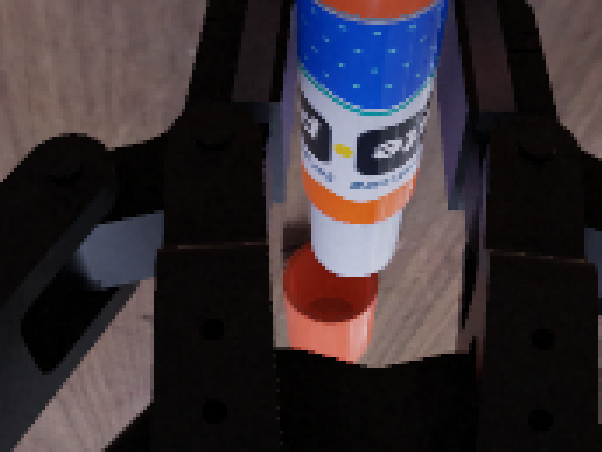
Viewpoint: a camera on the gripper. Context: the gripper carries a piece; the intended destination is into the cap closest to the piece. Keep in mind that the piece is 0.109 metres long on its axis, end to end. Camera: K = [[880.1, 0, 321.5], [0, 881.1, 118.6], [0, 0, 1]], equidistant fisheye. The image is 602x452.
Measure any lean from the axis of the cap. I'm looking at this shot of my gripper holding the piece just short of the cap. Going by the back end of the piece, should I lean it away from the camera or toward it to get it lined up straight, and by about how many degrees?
Away from the camera, 3°

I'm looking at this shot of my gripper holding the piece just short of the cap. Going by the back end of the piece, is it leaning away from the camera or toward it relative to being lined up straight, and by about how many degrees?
Toward the camera, 3°

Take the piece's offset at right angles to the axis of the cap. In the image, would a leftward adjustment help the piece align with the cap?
Yes

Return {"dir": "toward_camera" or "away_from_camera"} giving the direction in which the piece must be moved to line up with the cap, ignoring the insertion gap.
{"dir": "toward_camera"}
